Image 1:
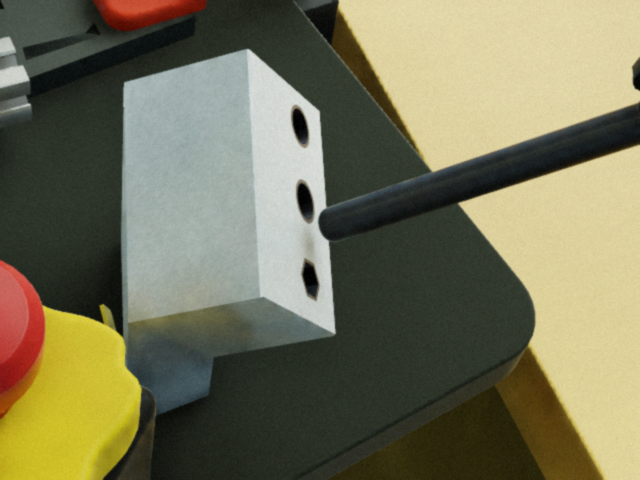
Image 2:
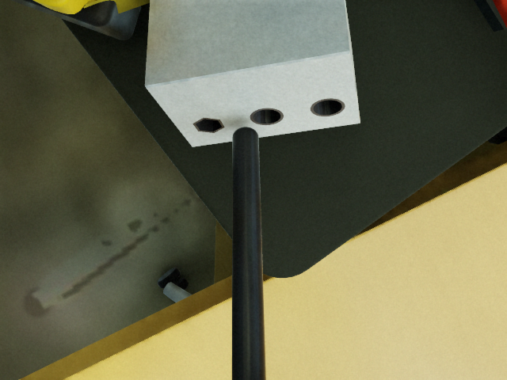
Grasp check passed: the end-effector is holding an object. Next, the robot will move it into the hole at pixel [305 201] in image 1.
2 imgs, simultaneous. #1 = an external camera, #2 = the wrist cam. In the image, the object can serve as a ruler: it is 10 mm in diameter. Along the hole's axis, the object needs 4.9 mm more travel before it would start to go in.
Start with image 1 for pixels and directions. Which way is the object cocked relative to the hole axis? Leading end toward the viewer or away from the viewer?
Away

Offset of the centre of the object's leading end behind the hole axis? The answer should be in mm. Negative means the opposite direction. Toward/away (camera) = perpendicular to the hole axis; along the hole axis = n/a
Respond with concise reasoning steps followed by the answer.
Image 1: leading end at [323, 227], hole at [305, 201]
Image 2: leading end at [245, 131], hole at [266, 116]
Let g be the gap along the axis, d the offset away from image 1's camera, and s the offset downward in image 1
s ≈ 8.3 mm
In image 1 it looks 3.5 mm out along the axis: 0.93 g + 0.37 d = 3.5
In image 2 it looks -8.4 mm across the axis (right is positive): 0.55 d - 0.84 s = -8.4
Solving: g = 4.8 mm, d = -2.6 mm
So: -2.6
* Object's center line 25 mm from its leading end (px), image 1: [400, 202]
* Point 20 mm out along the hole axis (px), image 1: [370, 186]
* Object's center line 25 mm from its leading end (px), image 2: [246, 186]
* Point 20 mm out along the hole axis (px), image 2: [268, 164]
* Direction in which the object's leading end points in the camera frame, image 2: [-0.02, -0.84, 0.54]
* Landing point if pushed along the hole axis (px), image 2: [245, 120]
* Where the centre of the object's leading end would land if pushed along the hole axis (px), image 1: [308, 230]
